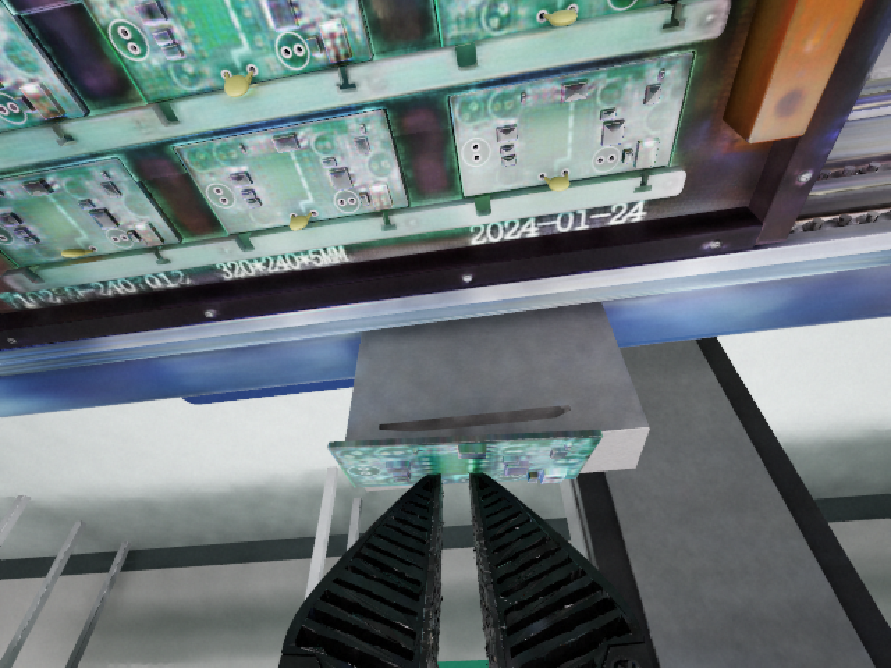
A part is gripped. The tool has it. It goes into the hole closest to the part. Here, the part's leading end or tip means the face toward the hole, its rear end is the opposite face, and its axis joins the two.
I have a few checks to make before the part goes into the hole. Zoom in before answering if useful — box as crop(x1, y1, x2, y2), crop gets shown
crop(200, 260, 590, 650)
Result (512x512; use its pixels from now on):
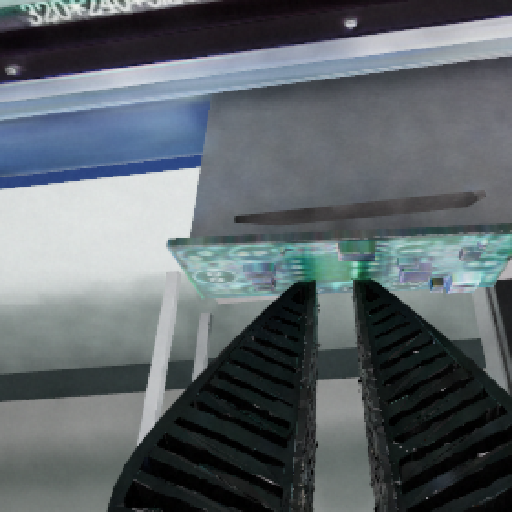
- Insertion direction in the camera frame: [0.16, 0.66, 0.73]
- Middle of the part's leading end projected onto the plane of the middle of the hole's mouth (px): (351, 305)
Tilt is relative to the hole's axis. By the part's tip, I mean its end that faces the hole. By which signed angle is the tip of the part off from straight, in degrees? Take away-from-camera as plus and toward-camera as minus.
+8°
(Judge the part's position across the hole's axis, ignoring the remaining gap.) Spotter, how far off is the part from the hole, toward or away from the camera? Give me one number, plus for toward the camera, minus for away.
+24.4 mm
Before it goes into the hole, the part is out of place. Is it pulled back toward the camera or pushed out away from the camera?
Pulled back
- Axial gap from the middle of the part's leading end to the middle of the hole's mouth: 7.0 mm
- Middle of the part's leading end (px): (347, 293)
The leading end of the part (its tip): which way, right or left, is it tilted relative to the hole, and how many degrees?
Left, 6°
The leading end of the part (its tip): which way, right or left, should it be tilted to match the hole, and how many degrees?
Right, 6°
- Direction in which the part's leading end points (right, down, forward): [0.04, 0.59, 0.81]
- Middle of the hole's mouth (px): (357, 210)
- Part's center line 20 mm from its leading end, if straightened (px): (334, 252)
